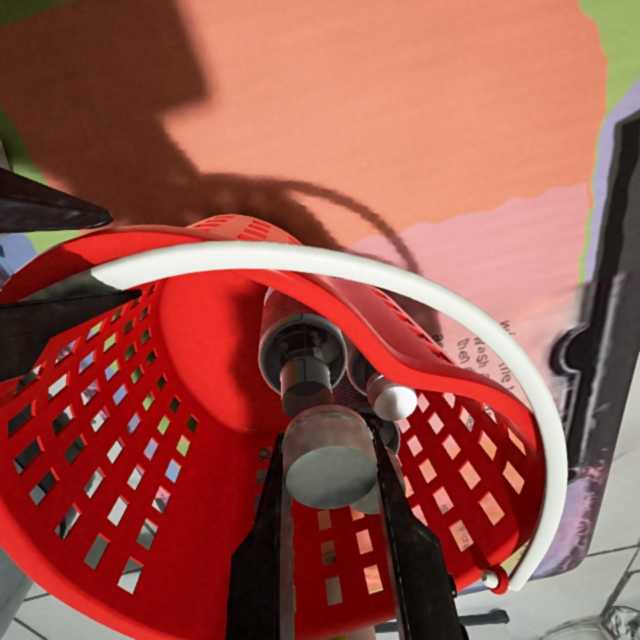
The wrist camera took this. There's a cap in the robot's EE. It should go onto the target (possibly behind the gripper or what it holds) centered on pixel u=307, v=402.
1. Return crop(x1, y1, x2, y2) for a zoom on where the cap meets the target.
crop(230, 310, 430, 510)
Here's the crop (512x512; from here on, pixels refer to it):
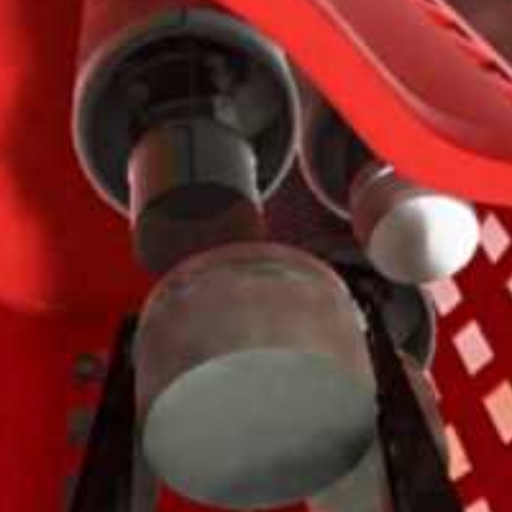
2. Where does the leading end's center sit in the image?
(246, 324)
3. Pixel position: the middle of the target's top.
(198, 236)
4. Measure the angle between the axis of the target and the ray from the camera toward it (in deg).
40 degrees
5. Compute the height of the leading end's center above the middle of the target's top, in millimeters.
23.5 mm
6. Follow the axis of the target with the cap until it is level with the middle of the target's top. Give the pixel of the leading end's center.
(230, 207)
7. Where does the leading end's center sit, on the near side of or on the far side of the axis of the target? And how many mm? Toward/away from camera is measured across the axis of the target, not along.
near side, 4.9 mm
